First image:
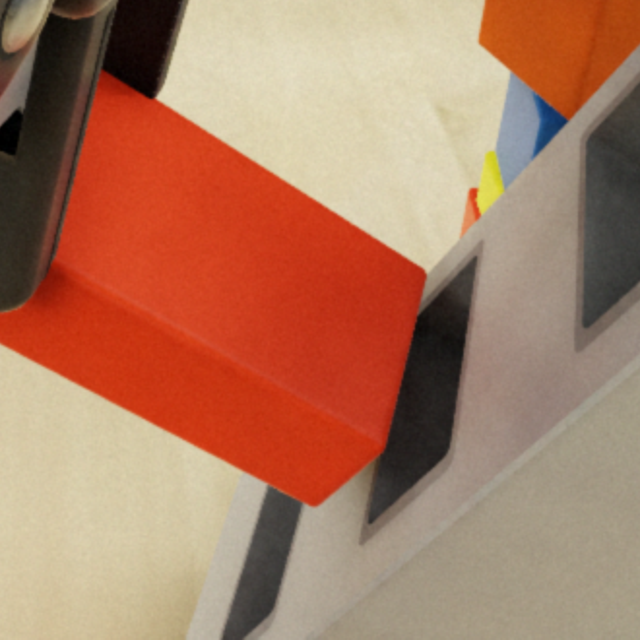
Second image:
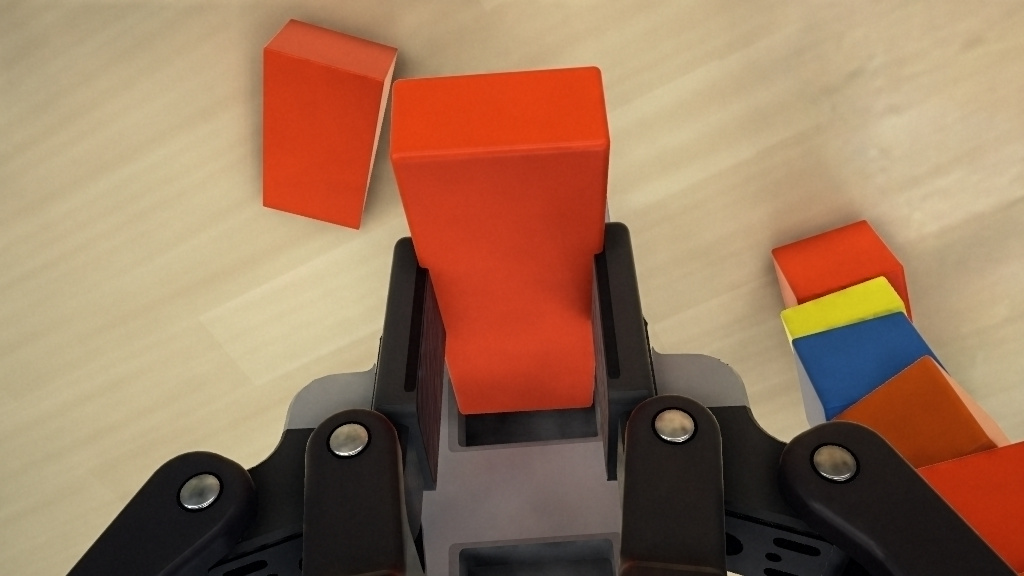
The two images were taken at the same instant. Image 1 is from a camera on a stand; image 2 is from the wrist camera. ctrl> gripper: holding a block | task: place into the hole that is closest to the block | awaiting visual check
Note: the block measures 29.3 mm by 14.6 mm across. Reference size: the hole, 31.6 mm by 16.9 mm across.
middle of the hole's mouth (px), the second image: (527, 407)
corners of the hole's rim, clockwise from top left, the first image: (478, 252), (449, 453), (365, 528), (408, 326)
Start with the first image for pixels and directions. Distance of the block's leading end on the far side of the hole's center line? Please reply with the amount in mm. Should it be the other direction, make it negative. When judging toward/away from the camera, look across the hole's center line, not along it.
+3.0
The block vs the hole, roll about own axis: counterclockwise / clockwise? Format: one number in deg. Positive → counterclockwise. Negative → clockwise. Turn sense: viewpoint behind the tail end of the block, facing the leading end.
0
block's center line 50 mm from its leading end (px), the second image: (512, 262)
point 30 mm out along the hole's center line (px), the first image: (197, 262)
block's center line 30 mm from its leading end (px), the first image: (154, 254)
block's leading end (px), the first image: (377, 383)
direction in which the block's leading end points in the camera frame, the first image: [0.78, 0.54, 0.32]
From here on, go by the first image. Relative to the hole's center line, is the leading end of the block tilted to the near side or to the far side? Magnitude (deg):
far side, 1°
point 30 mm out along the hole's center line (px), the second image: (516, 341)
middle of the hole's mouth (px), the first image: (425, 381)
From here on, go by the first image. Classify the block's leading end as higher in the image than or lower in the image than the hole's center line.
lower
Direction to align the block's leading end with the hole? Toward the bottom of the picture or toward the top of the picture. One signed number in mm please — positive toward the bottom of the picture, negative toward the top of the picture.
-2.9
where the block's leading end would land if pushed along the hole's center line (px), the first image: (407, 399)
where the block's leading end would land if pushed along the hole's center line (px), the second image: (526, 390)
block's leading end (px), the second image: (524, 381)
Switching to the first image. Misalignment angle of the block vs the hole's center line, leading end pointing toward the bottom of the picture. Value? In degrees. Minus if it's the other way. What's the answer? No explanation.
+3
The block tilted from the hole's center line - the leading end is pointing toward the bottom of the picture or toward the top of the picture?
down
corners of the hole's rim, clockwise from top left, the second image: (457, 379), (593, 368), (601, 436), (457, 447)
